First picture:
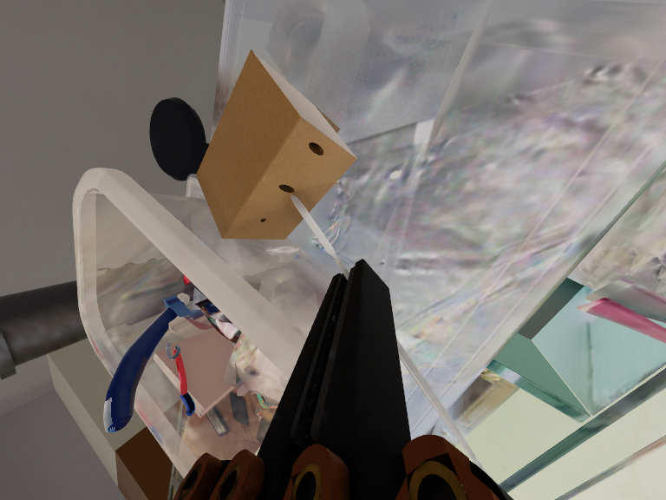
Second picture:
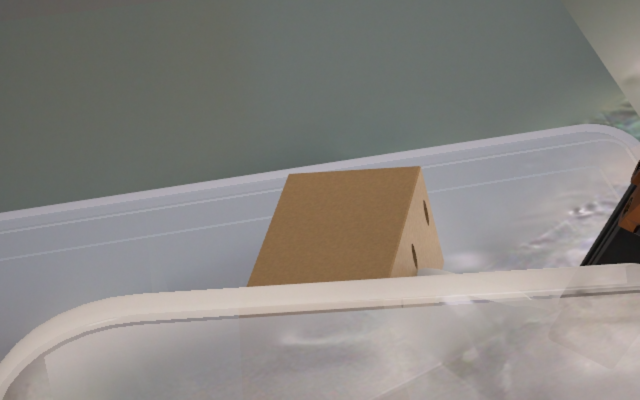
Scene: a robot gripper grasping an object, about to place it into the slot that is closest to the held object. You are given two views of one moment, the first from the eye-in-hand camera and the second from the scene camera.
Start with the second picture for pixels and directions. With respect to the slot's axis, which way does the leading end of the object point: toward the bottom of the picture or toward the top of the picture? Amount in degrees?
Up, 16°
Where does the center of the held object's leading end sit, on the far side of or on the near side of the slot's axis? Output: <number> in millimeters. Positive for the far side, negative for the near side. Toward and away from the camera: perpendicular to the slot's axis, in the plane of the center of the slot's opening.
1.3
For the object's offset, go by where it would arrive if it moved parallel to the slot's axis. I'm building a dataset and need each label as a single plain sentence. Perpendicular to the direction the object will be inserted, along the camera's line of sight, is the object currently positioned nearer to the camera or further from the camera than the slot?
It is positioned further from the camera.
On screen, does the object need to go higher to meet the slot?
Yes
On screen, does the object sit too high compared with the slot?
No
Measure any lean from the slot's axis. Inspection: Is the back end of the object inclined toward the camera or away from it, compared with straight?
The back end is inclined 6° away from the camera.
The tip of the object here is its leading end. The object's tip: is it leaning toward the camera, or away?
toward
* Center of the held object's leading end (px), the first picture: (292, 195)
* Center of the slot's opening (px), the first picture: (287, 188)
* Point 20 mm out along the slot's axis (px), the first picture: (307, 223)
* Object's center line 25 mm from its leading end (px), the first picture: (322, 238)
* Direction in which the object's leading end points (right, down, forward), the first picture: [-0.57, -0.82, 0.01]
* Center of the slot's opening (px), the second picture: (414, 256)
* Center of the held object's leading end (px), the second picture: (417, 273)
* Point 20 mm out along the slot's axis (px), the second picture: (479, 253)
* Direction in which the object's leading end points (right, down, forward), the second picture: [-0.95, -0.24, 0.21]
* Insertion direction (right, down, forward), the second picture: [-0.95, 0.05, 0.31]
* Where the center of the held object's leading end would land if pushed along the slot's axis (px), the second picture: (416, 273)
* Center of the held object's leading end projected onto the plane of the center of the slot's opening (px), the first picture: (291, 194)
